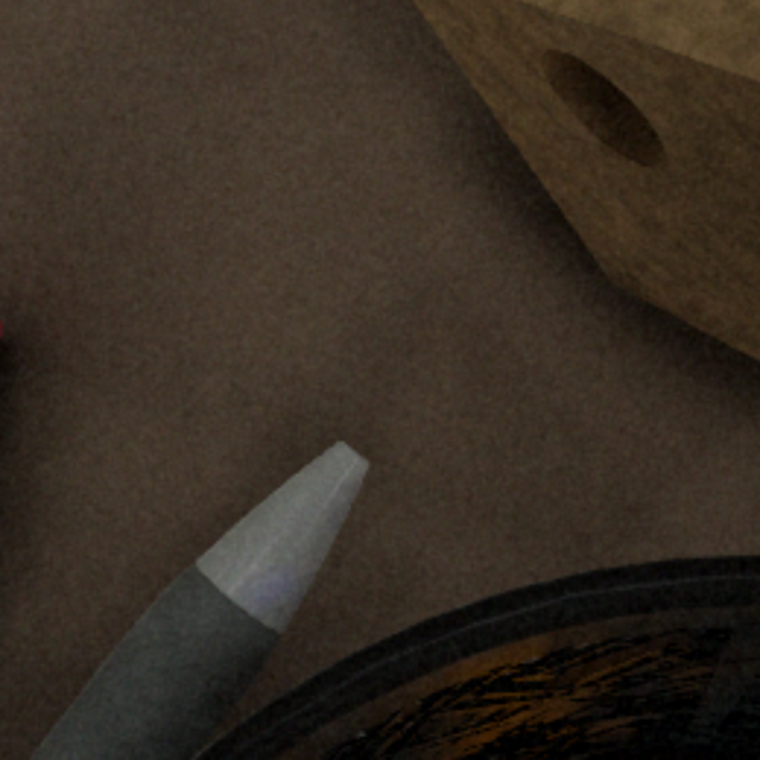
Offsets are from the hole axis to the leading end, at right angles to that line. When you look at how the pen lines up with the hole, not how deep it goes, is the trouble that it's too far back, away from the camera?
Yes
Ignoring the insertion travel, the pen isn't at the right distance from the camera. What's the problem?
It's too far from the camera.
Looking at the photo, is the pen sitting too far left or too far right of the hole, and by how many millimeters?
Too far right, 5 mm
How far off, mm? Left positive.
-5 mm
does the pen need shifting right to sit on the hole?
no
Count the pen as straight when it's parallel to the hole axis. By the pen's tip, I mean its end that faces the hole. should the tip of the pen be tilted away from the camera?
yes
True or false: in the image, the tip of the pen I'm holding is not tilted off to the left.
False
